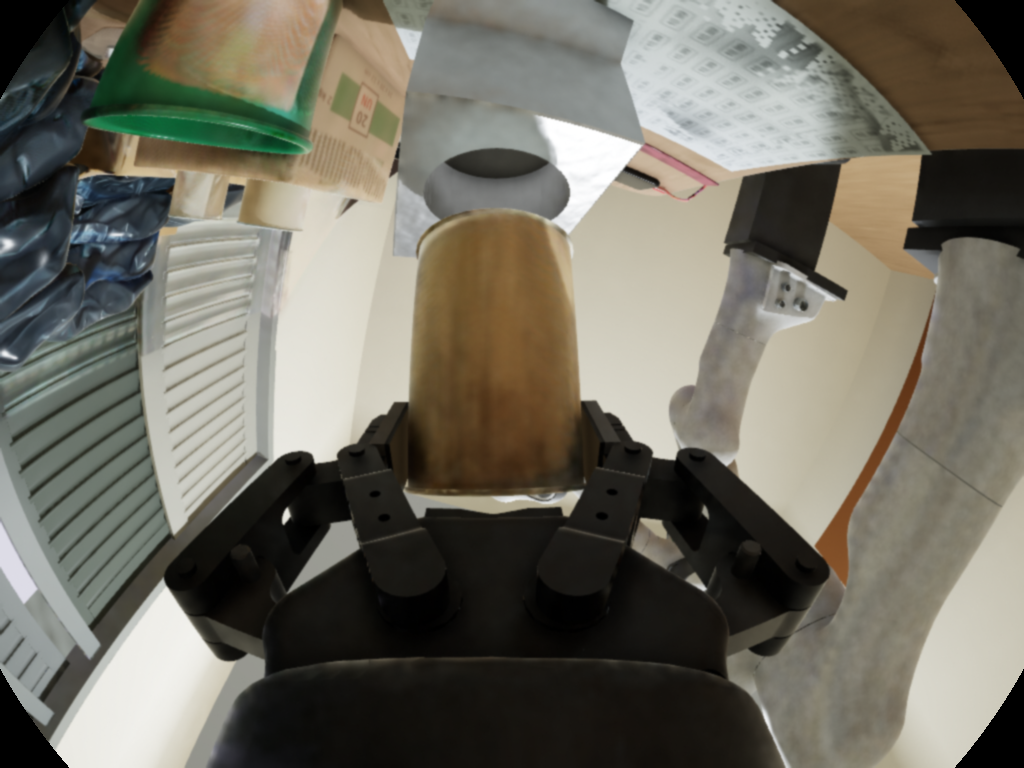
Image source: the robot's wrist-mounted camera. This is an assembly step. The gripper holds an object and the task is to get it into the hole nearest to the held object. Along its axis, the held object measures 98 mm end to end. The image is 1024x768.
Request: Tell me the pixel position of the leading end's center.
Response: (494, 252)

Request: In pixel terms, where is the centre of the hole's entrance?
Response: (496, 196)

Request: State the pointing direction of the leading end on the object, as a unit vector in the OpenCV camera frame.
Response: [-0.03, -0.98, 0.21]

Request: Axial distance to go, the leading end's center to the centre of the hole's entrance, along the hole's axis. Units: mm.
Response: 30.3 mm

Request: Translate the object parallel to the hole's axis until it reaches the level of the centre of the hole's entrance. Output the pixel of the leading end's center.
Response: (495, 197)

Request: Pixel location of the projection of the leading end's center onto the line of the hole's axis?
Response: (496, 252)

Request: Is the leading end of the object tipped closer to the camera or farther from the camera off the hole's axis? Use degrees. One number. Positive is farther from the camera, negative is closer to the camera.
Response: +1

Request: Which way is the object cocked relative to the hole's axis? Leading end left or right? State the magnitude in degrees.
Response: 1 degree left
